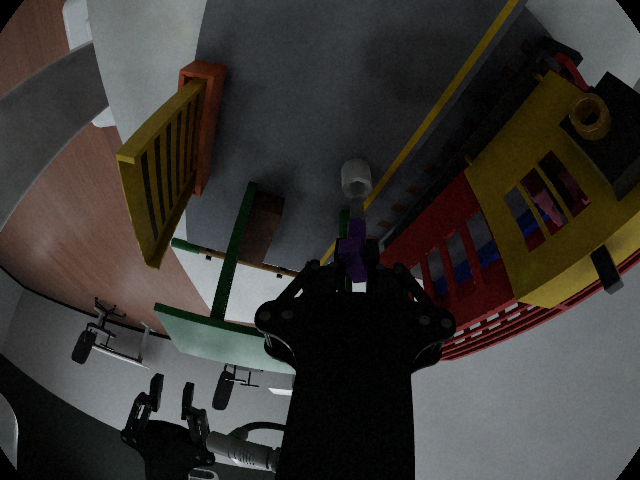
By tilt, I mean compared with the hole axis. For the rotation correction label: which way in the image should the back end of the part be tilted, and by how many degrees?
Right, 4°

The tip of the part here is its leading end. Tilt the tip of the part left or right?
Left

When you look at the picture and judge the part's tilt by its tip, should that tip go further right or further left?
The tip should go further left.

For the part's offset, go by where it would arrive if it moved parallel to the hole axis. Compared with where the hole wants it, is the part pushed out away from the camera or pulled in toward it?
Pushed out
